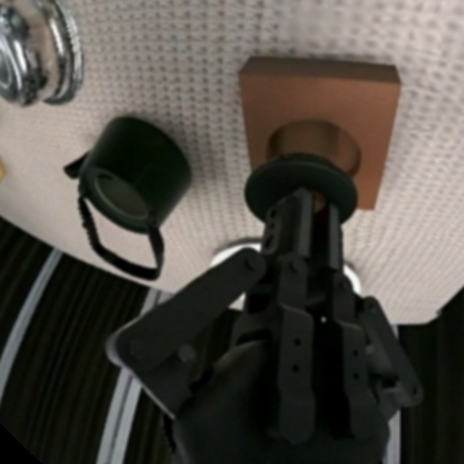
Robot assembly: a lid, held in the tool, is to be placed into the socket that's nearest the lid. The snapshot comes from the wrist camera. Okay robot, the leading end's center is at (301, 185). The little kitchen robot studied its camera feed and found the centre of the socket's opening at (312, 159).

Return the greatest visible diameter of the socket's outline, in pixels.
97 px
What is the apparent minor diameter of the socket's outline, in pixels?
72 px
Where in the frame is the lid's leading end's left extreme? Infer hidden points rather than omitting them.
(258, 180)
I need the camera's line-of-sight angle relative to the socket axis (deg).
42°
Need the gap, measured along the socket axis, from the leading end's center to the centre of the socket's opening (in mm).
29.0 mm
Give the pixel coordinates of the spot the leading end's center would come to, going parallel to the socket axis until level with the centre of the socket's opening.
(307, 151)
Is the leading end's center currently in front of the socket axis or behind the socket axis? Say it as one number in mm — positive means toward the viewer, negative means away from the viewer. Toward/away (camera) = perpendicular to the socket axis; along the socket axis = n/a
+5.8
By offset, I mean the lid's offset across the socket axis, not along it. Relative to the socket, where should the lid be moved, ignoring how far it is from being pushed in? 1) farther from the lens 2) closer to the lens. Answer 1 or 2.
1
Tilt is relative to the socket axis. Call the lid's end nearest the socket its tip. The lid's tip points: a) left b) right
a
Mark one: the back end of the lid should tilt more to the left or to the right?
left
